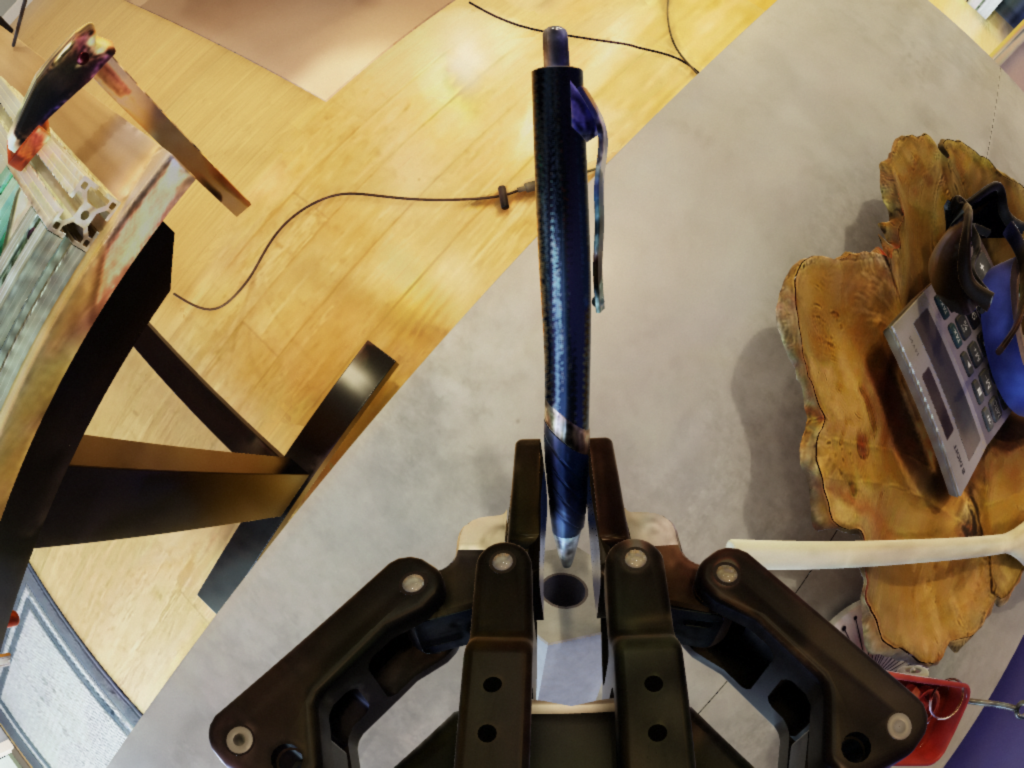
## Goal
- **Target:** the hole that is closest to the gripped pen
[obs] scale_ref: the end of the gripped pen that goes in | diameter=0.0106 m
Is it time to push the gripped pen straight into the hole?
Not yet. Tilt the gripped pen's back end 6.0° right, pivoting on its leading end. Move the gripped pen 7 mm closer to the camera. Then guide it straight in.
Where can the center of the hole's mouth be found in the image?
x=563, y=590
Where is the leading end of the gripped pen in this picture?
x=566, y=564
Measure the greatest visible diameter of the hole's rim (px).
44 px
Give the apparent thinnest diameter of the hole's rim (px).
31 px
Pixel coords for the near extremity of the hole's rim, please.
x=560, y=606
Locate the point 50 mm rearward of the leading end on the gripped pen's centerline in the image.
x=567, y=423
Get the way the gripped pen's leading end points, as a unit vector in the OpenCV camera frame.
[0.05, 0.91, 0.41]
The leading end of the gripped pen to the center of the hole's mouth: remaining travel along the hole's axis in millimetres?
4 mm
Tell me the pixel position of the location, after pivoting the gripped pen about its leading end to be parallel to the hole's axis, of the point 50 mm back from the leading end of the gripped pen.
x=588, y=424
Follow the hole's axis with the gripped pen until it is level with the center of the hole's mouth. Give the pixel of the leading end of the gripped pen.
x=565, y=574
